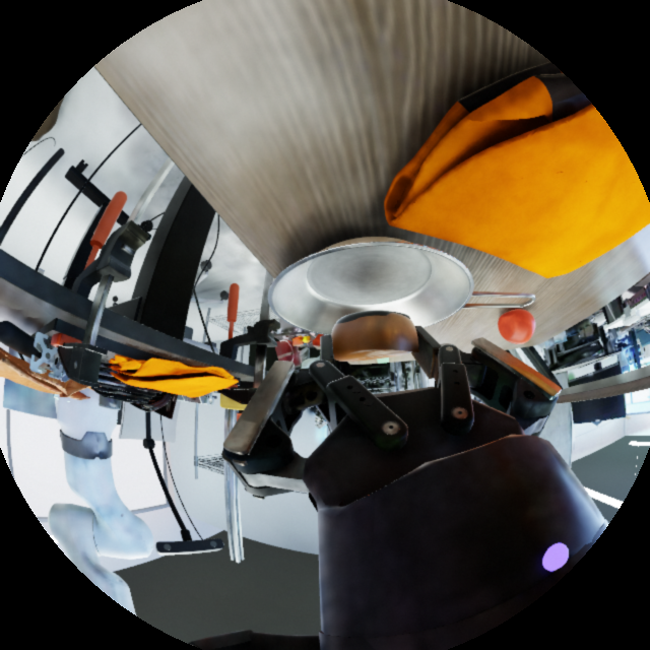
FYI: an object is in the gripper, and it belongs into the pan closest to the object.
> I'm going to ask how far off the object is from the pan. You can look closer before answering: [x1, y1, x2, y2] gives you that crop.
[170, 90, 560, 480]
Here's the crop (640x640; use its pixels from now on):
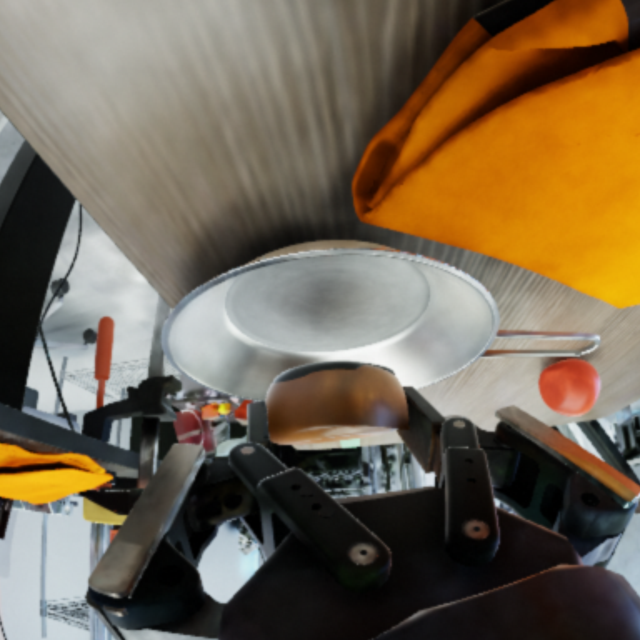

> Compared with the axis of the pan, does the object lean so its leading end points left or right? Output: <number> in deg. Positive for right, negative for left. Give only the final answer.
-1.1

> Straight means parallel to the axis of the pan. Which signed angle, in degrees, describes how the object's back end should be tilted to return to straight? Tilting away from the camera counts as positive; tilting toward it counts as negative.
-7.9°

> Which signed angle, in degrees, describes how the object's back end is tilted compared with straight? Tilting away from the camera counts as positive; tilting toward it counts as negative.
+7.9°

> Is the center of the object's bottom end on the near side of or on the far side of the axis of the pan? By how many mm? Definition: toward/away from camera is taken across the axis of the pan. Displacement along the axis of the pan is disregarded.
9.5 mm to the far side

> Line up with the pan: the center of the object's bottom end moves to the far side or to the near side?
Near side

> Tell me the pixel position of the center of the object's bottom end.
(333, 371)

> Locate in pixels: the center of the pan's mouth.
(332, 355)

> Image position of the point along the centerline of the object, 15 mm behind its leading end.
(336, 406)

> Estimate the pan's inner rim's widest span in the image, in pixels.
321

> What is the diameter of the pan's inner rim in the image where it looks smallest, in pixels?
145

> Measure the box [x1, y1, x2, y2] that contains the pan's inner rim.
[169, 257, 490, 403]

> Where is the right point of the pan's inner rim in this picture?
(483, 345)

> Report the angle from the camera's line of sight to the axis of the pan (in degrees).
66.6

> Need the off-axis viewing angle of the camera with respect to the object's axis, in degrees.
76.7

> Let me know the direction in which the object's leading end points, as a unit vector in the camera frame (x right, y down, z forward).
[-0.05, -0.98, 0.21]

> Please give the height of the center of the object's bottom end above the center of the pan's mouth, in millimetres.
3.2

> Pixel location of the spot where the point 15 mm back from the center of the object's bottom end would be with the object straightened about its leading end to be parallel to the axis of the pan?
(335, 405)

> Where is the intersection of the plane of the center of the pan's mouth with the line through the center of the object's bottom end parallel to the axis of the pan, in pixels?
(332, 364)
